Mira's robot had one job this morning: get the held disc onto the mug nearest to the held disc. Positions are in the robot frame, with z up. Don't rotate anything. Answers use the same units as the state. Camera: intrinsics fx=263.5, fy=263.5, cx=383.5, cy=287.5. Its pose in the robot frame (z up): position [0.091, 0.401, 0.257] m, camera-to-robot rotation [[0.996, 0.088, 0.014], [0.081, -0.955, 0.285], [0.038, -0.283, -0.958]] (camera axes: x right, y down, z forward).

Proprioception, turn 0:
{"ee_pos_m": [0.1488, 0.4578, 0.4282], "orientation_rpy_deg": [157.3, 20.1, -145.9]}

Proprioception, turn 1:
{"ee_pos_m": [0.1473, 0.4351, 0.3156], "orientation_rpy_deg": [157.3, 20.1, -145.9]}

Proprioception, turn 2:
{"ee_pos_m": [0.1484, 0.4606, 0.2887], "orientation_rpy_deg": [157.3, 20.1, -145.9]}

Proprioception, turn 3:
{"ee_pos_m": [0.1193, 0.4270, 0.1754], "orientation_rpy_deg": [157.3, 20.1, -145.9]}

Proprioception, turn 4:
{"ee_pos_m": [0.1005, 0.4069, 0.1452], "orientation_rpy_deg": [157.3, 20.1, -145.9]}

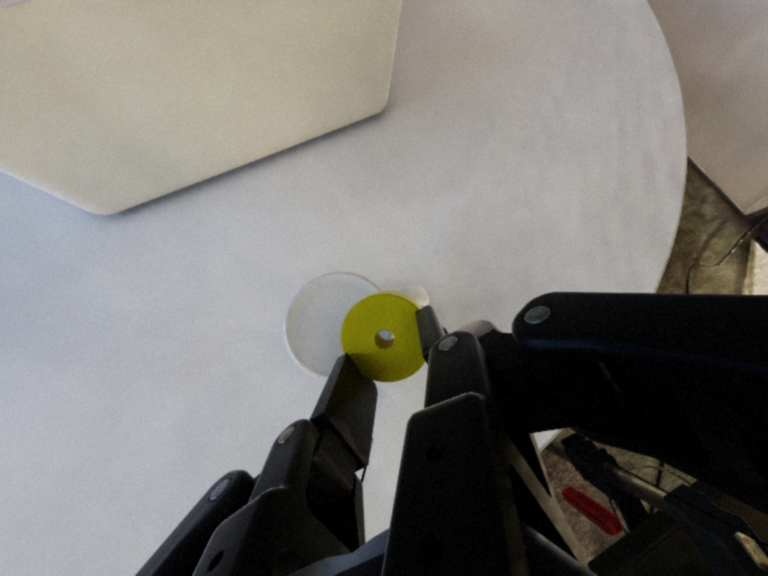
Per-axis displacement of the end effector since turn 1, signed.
[-0.0468, -0.0282, -0.1704]
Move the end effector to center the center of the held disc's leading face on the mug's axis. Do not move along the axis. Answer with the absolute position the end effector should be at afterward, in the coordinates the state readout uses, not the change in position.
[0.0737, 0.4140, 0.1452]
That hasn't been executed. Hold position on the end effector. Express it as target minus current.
[0.0000, 0.0000, 0.0000]
